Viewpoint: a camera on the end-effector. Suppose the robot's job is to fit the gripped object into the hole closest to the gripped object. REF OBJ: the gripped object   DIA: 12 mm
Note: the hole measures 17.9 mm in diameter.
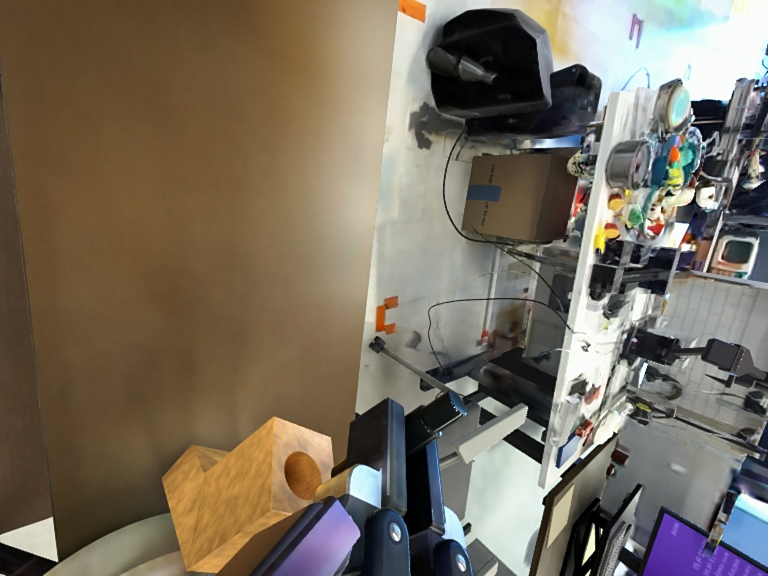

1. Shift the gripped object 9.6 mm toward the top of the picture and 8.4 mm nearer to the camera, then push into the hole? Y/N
Yes. It's already straight, so go ahead.
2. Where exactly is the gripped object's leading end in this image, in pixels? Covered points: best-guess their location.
[342, 480]
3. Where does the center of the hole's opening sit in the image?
[303, 474]
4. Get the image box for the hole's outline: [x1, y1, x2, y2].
[284, 451, 321, 500]
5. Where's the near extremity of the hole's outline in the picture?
[287, 484]
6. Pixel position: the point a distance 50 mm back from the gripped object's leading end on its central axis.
[443, 411]
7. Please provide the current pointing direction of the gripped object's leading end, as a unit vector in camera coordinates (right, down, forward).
[-0.72, 0.62, 0.31]
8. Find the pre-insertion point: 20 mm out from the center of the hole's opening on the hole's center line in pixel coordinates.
[340, 447]
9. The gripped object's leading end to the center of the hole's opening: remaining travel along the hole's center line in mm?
7.3 mm
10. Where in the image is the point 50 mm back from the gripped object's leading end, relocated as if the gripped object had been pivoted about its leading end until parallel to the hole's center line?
[443, 410]
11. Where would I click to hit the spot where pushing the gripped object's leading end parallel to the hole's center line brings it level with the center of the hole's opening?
[329, 489]
